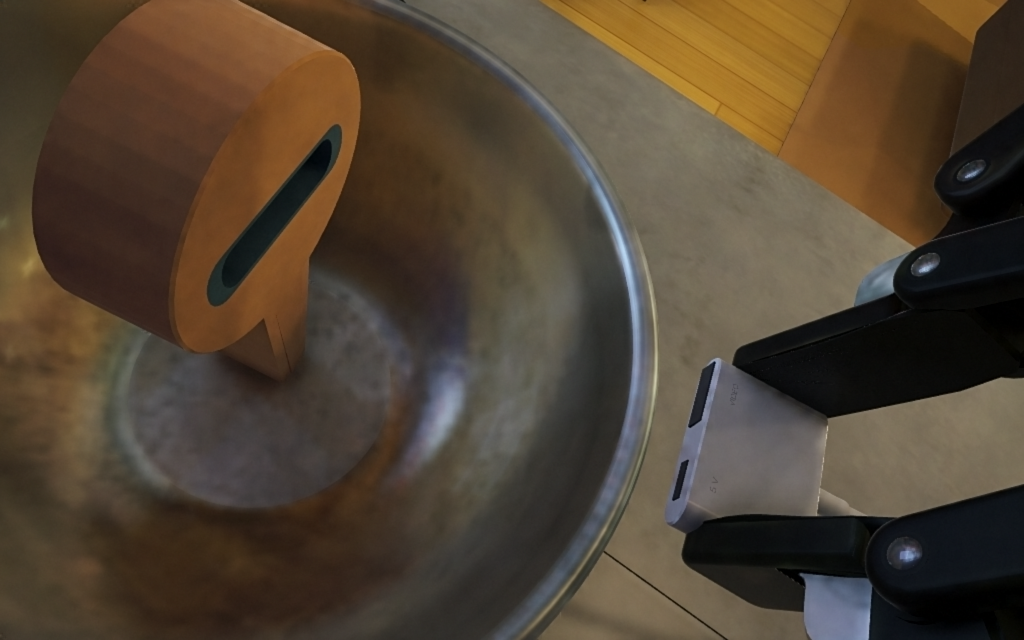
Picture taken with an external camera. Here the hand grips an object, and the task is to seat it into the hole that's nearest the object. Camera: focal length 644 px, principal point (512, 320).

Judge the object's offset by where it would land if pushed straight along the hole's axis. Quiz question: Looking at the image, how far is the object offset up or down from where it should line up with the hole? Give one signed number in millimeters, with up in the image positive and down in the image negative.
-3 mm

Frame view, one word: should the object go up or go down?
up

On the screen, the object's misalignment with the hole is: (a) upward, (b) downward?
(b) downward

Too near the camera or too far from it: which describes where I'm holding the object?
Too near the camera.
